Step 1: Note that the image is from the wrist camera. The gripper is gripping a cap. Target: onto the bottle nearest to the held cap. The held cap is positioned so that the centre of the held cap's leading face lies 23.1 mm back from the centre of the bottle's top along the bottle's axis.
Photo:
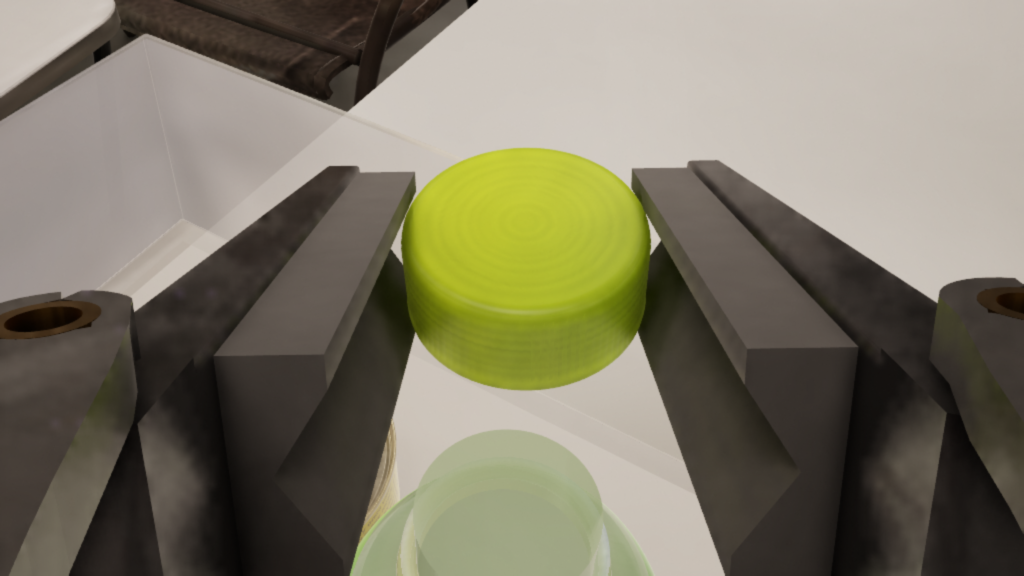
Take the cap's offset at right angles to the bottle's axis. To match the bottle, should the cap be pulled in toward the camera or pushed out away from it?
Pulled in
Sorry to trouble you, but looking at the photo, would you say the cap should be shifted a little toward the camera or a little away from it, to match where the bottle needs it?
toward
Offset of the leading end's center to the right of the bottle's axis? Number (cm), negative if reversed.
0.02
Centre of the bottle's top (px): (508,510)
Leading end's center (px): (526,294)
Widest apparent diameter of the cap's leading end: 237 px
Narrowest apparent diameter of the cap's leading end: 177 px
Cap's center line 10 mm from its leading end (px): (525,239)
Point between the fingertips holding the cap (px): (524,240)
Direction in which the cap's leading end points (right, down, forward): [0.02, 0.67, 0.74]
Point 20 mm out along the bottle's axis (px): (514,428)
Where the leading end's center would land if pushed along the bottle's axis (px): (518,396)
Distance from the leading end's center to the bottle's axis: 1.85 cm
